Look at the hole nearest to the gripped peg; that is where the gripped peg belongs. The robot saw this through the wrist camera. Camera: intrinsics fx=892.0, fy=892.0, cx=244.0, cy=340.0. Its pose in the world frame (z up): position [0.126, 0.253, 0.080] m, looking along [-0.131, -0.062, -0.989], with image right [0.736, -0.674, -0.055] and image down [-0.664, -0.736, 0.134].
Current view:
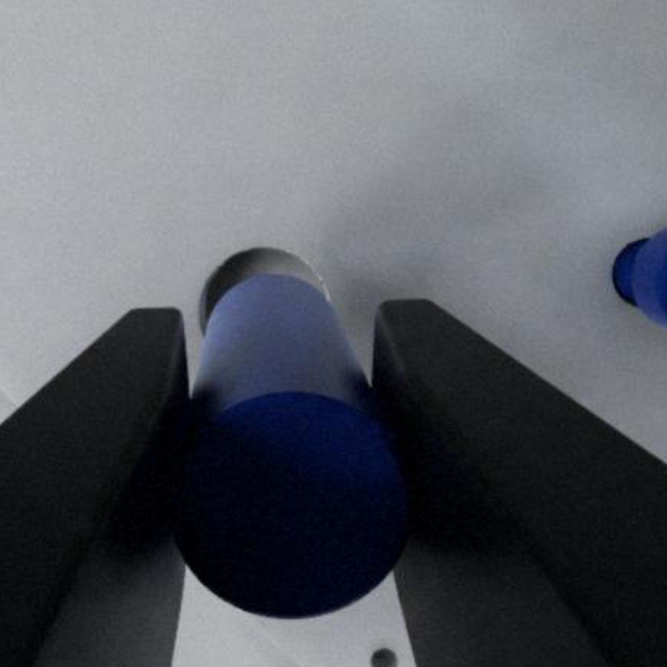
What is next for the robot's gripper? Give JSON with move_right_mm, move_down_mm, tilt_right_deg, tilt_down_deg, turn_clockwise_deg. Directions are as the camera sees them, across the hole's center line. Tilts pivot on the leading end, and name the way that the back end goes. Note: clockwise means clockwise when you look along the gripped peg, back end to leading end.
{"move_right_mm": -1.5, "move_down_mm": -2.0, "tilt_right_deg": -3, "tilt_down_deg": -6, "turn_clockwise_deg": 0}
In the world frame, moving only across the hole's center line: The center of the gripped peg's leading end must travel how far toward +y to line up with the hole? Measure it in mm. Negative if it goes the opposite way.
2
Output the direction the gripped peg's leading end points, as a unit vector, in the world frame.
[0.03, 0.10, -0.99]
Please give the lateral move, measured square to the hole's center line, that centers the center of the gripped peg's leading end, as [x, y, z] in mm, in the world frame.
[0.2, 2.4, 0.0]
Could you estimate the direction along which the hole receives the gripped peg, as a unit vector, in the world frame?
[0.00, 0.00, -1.00]
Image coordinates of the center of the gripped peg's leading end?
(273, 340)
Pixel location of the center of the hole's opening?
(264, 313)
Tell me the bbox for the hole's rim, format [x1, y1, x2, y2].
[199, 247, 329, 376]
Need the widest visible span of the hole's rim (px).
131
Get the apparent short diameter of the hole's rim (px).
129
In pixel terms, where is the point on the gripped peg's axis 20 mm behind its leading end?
(278, 387)
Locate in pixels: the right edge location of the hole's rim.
(330, 313)
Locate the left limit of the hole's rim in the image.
(199, 312)
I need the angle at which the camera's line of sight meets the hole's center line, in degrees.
6
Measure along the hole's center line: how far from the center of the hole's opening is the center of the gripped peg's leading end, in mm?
Can't tell exactly from nearly end-on: roughly 7 to 20 mm. A look from the side would help.
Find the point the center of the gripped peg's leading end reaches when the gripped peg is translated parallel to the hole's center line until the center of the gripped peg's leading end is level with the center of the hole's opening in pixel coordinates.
(275, 327)
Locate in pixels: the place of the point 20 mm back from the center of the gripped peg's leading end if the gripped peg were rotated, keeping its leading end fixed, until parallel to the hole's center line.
(268, 368)
